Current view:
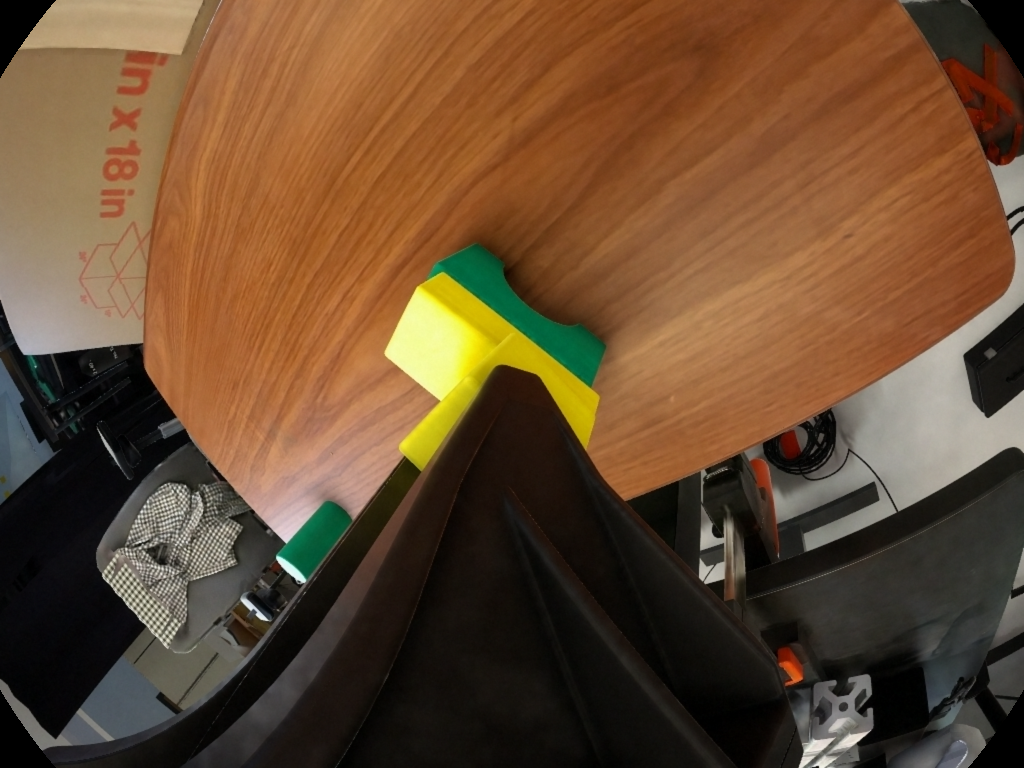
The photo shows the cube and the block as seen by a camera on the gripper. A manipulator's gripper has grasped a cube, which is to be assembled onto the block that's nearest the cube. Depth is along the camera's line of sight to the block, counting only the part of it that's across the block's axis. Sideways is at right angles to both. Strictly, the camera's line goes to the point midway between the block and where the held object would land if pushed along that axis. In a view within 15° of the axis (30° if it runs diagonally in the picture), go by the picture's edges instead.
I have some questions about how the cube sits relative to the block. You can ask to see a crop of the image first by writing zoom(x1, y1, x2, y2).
zoom(370, 190, 820, 640)
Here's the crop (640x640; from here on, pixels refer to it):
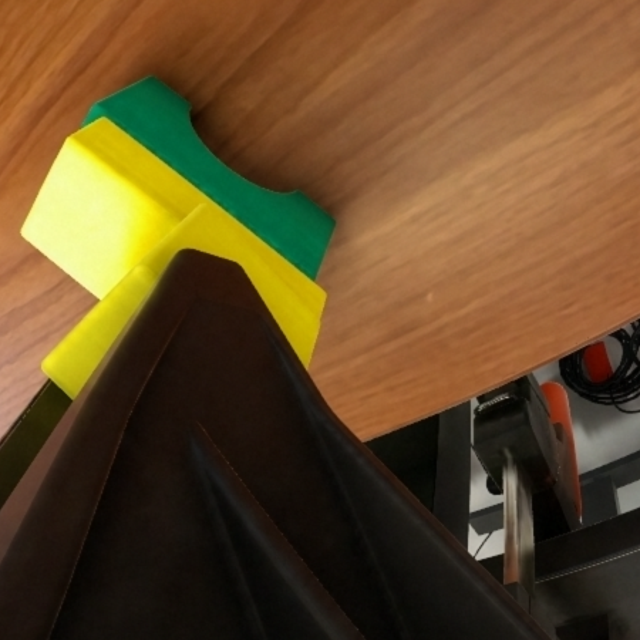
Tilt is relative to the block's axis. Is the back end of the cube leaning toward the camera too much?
Yes
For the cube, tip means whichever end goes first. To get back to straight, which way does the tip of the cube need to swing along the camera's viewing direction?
Toward the camera
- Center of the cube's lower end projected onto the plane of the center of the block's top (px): (219, 295)
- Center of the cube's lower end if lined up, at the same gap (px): (147, 291)
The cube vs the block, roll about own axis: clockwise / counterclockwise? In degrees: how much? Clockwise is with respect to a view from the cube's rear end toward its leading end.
7° clockwise
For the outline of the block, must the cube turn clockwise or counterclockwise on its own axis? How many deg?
7° counterclockwise
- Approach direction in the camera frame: [0.35, -0.50, 0.79]
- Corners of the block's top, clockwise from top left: (66, 134), (317, 335), (233, 406), (16, 234)
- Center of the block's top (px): (154, 281)
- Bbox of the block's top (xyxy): [16, 134, 317, 406]
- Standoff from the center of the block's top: 3.7 mm
